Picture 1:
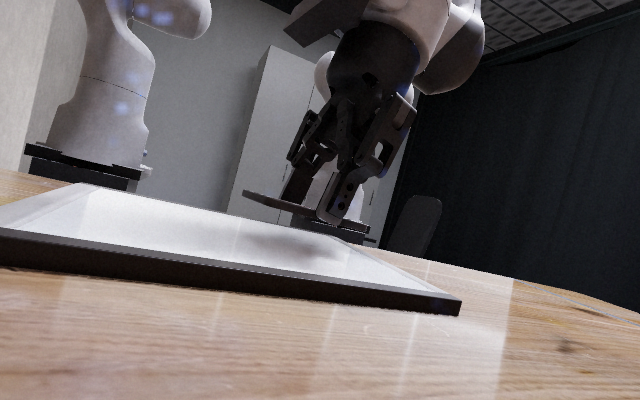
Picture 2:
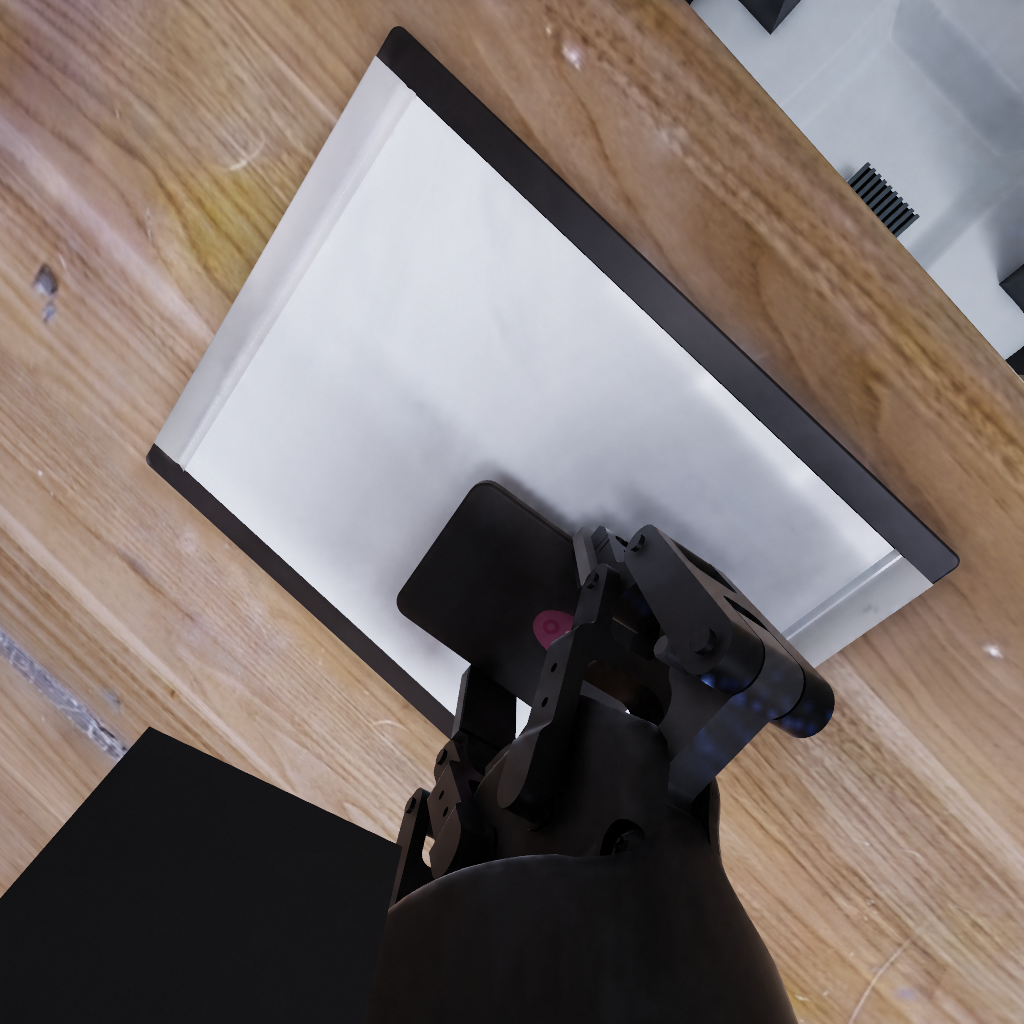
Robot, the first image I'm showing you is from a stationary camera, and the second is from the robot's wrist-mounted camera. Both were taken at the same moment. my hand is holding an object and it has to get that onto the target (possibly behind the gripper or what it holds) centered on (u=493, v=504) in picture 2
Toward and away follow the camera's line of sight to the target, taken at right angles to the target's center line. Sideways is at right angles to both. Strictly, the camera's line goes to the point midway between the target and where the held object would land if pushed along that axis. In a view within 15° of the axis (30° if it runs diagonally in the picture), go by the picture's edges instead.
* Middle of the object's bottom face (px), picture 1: [303, 214]
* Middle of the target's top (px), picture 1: [246, 233]
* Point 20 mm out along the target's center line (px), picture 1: [252, 210]
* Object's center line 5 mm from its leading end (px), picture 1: [305, 208]
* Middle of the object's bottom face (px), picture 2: [539, 613]
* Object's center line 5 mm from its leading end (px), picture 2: [538, 619]
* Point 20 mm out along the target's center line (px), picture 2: [481, 517]
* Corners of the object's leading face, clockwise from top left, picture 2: [484, 471], [698, 628], [589, 739], [395, 599]
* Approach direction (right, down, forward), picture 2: [0.22, -0.27, 0.94]
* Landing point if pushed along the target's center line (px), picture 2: [550, 584]
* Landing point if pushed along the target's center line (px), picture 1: [295, 244]
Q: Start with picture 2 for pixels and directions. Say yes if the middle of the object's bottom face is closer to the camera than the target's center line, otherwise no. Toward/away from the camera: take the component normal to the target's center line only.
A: No
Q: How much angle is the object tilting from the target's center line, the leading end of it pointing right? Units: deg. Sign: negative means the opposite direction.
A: -2
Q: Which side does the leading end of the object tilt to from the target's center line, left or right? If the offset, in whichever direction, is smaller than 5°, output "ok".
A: ok
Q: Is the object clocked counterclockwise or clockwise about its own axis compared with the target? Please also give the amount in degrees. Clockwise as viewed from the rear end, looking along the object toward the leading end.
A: Counterclockwise, 7°
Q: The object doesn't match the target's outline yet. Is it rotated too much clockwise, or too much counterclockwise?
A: It's rotated too much counterclockwise.
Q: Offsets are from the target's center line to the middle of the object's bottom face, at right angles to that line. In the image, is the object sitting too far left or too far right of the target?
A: Right
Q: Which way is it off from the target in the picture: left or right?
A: Right
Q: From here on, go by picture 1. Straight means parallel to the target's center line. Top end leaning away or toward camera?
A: away
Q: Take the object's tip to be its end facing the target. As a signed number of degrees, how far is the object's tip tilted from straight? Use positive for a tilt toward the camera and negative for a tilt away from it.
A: +2°
